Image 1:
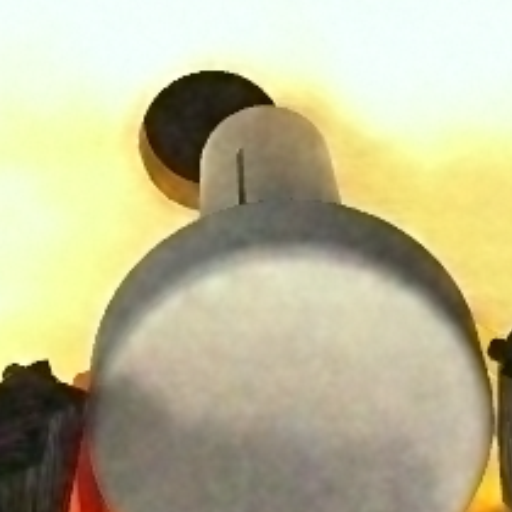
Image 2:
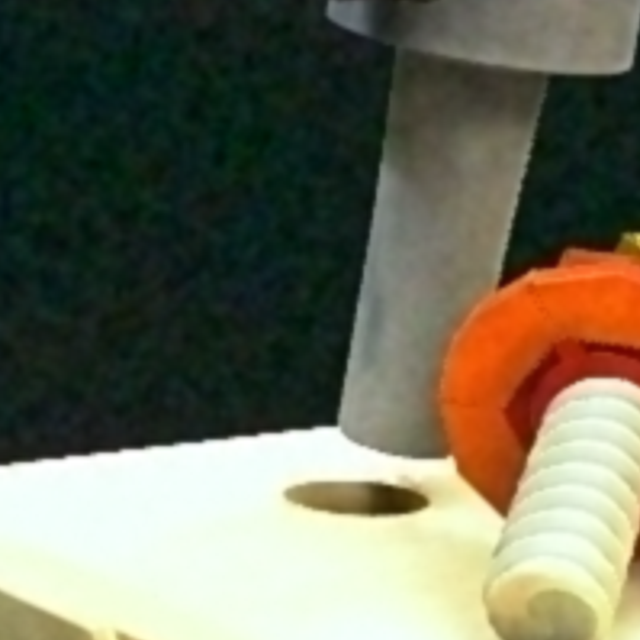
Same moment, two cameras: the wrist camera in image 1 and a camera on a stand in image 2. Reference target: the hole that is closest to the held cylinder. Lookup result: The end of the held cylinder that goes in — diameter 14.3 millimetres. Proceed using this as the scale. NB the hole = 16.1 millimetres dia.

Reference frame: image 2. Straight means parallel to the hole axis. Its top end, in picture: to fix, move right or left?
left
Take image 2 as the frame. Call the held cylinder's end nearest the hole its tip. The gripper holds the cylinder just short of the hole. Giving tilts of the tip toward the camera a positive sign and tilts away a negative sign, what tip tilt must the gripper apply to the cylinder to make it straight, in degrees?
+4.7°
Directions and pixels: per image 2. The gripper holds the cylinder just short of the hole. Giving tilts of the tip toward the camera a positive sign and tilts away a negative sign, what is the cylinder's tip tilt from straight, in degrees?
-4.7°
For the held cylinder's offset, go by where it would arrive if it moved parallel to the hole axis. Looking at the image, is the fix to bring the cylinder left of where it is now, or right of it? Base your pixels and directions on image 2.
The fix is to bring it left.
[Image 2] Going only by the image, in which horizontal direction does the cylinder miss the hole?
Rightward
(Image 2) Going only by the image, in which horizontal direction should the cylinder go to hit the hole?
Leftward
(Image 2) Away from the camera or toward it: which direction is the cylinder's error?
Away from the camera.
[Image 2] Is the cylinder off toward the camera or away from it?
away
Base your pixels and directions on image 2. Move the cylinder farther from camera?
No
